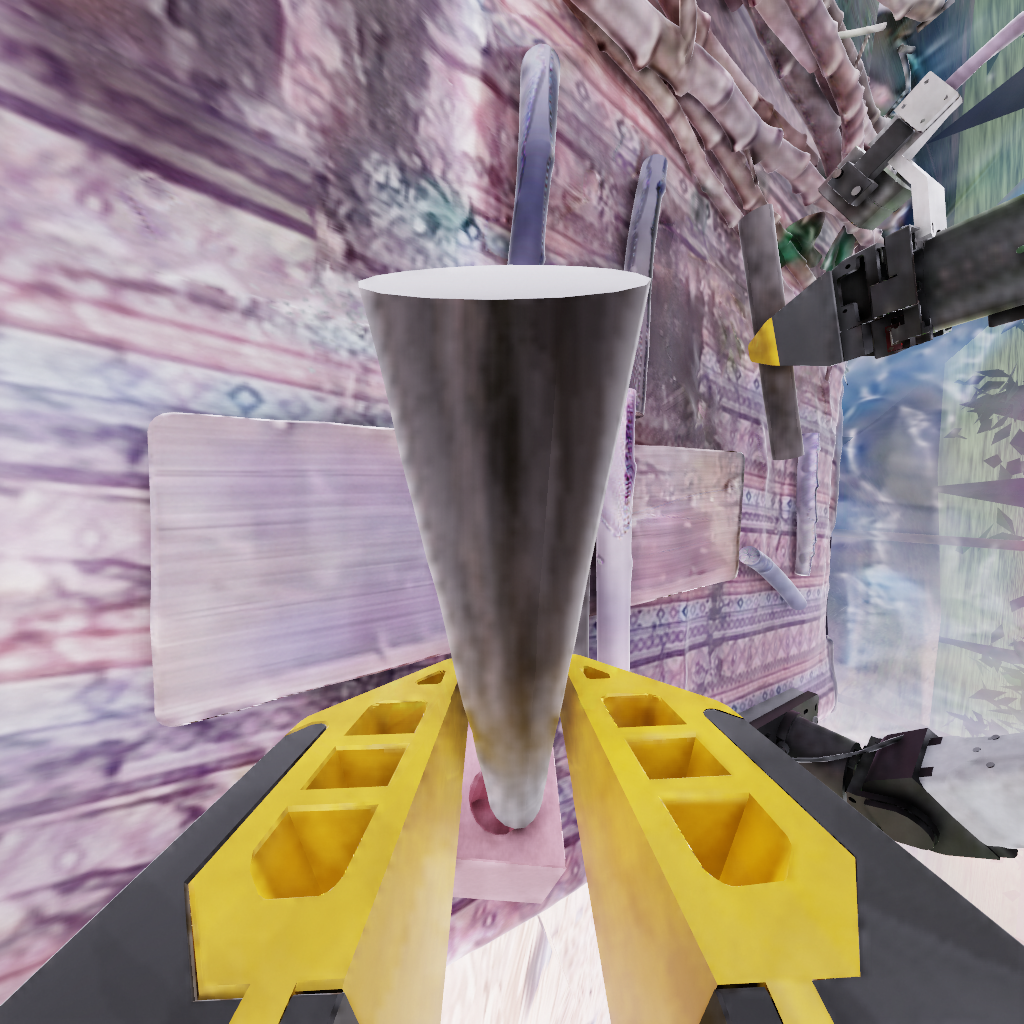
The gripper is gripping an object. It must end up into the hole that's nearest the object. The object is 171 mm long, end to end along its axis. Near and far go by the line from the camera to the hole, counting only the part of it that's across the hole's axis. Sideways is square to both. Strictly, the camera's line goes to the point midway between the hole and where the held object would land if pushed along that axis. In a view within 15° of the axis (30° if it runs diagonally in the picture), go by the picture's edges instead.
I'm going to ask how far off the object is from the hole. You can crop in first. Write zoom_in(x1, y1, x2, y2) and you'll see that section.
zoom_in(410, 590, 710, 890)
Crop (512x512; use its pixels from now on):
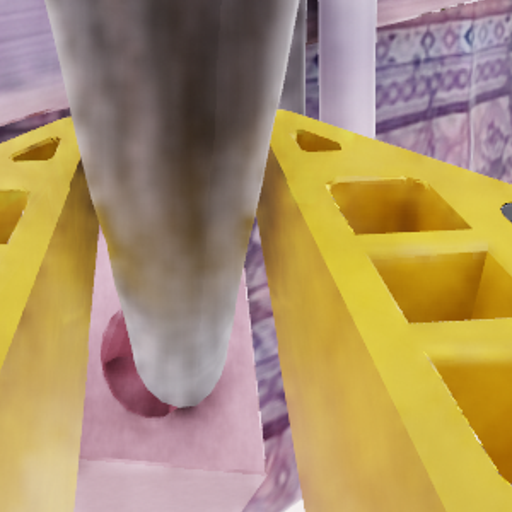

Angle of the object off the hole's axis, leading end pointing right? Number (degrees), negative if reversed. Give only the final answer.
6.1

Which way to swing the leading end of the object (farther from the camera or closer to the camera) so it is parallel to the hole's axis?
Closer
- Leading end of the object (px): (180, 344)
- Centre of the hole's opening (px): (149, 353)
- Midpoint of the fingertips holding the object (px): (172, 140)
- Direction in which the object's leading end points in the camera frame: [0.01, 0.77, 0.64]
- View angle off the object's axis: 10.5 degrees
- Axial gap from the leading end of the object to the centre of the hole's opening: 6 mm
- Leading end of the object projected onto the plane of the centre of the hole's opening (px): (174, 356)
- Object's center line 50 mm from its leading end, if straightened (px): (238, 215)
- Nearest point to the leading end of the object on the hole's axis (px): (154, 341)
